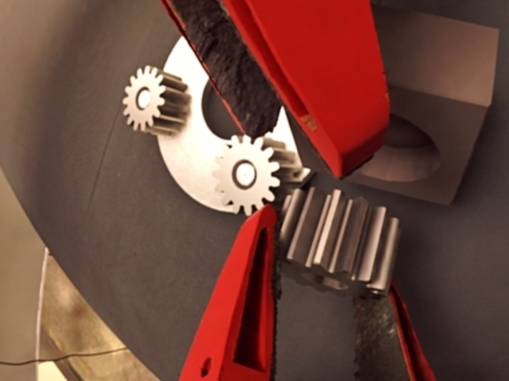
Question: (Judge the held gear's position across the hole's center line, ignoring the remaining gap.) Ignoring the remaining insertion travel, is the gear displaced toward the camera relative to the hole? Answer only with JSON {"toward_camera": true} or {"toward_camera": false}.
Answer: {"toward_camera": false}

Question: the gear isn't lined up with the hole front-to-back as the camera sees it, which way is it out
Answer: back, away from the camera

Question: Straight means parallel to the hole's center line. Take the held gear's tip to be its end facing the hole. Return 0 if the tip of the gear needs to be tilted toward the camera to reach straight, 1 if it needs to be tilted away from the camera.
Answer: 0

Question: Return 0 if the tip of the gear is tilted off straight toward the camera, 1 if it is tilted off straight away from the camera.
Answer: 1

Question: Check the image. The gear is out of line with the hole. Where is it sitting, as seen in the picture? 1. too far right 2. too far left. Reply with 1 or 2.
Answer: 2

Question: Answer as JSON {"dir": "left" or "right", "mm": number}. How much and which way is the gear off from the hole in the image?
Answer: {"dir": "left", "mm": 2.4}

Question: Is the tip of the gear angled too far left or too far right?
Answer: Too far left
